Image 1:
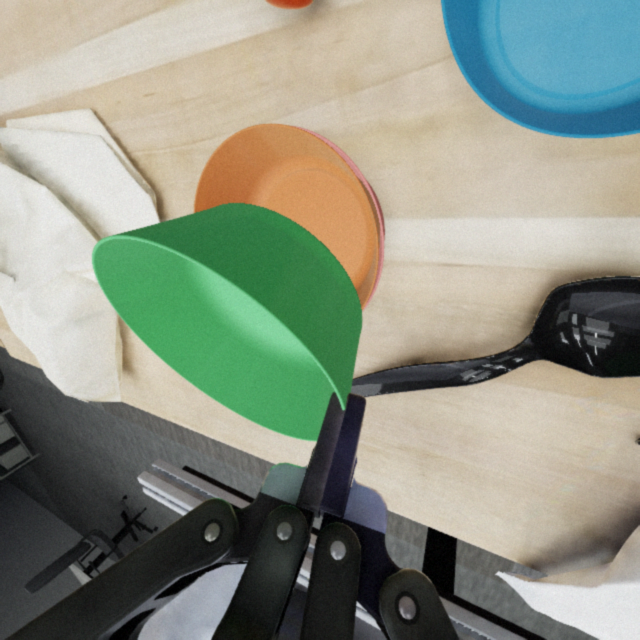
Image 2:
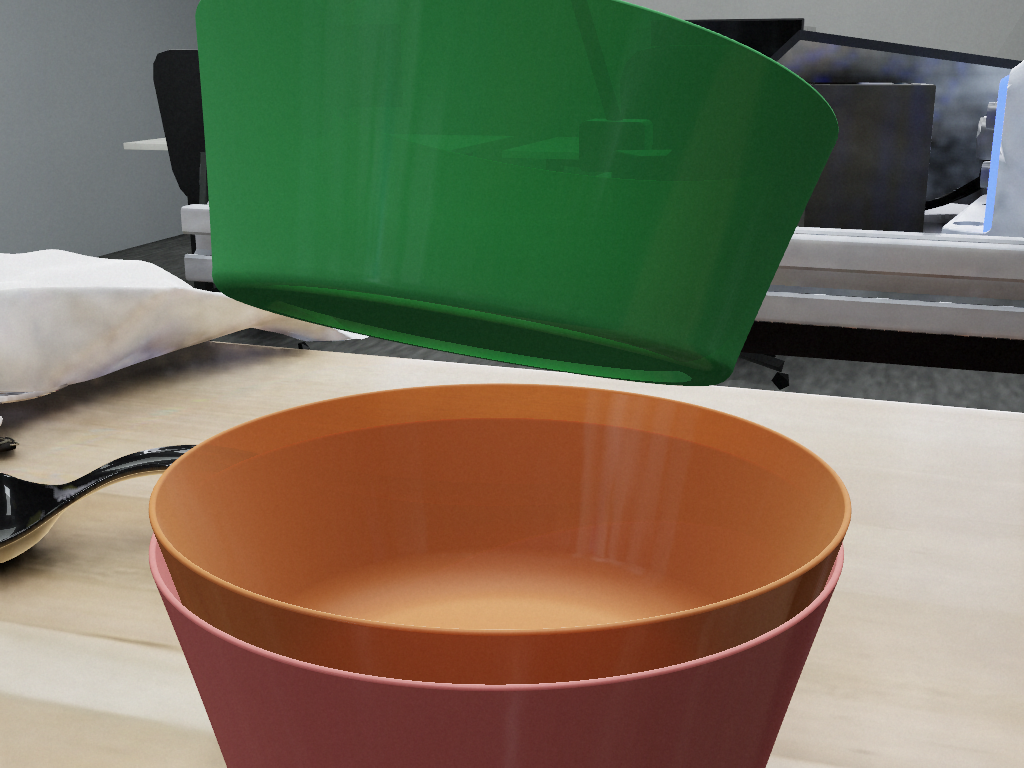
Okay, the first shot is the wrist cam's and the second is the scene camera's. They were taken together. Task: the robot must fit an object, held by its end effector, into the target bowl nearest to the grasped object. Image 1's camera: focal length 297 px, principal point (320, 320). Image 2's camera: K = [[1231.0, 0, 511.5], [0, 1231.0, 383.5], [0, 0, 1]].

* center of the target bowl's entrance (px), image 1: (274, 249)
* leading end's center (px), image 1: (276, 292)
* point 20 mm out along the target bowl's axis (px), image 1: (253, 258)
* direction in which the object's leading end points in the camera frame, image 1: [0.45, -0.68, 0.58]
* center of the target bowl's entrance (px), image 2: (500, 478)
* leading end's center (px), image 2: (470, 342)
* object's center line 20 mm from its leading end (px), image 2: (489, 238)
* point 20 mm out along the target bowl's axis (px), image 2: (501, 369)
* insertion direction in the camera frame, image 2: [0.00, 0.96, 0.27]
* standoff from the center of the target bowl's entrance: 19.8 mm
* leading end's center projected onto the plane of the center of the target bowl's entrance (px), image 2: (471, 442)
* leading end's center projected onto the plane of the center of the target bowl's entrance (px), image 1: (295, 280)
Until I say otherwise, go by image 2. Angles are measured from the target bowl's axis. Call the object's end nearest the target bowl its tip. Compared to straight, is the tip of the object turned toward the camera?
Yes
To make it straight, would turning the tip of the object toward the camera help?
No
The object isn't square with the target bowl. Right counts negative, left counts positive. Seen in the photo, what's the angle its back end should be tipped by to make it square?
11°
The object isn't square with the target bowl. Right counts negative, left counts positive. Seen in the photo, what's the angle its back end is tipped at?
-11°
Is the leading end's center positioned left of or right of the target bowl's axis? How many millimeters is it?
5.5 mm left
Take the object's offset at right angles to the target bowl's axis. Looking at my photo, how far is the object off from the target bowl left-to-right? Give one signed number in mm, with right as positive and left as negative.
-5.5 mm
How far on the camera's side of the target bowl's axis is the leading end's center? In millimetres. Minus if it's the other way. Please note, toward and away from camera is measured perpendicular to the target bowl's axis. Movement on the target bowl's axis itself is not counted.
-20.0
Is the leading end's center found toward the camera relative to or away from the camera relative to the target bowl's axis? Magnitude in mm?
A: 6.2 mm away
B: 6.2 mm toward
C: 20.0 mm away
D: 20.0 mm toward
C
